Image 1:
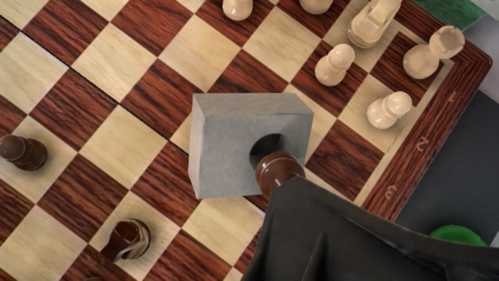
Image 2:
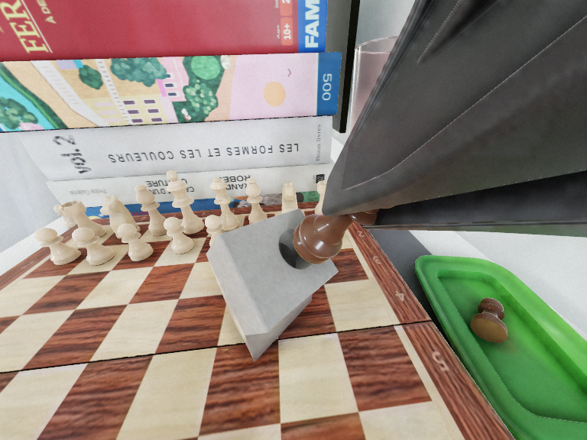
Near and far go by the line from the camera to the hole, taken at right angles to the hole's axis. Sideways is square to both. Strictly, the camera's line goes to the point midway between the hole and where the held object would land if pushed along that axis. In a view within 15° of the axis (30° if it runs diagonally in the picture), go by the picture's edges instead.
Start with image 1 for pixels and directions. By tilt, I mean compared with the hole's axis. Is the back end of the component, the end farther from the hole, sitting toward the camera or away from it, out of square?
Toward the camera
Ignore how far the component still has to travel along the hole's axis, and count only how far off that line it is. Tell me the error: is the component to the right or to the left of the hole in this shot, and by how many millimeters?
To the left, 2.0 millimeters
